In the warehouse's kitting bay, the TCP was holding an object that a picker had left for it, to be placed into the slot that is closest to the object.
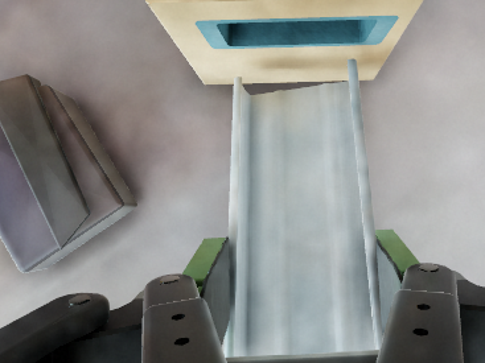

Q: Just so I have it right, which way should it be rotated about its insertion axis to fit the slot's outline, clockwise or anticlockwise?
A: Clockwise

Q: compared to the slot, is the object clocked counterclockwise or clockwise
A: counterclockwise

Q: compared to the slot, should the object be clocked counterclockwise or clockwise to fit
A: clockwise

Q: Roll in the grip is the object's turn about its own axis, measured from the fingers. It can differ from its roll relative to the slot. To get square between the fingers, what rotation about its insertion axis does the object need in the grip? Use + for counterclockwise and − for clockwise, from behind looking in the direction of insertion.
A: -13°

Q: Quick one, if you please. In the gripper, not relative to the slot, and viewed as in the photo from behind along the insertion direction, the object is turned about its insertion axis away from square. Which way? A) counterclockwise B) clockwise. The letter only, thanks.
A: A

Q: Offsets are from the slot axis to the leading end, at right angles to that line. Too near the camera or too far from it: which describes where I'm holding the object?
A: Too far from it.

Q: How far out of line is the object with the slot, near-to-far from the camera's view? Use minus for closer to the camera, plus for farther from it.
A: +24.1 mm

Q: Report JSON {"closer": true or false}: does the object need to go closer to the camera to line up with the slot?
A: {"closer": true}

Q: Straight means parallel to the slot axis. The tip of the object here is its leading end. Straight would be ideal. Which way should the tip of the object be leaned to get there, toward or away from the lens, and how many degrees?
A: Toward the lens, 14°

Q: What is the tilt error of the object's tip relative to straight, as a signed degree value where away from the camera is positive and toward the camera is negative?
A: +14°

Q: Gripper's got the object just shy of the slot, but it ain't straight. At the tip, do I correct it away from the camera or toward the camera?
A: Toward
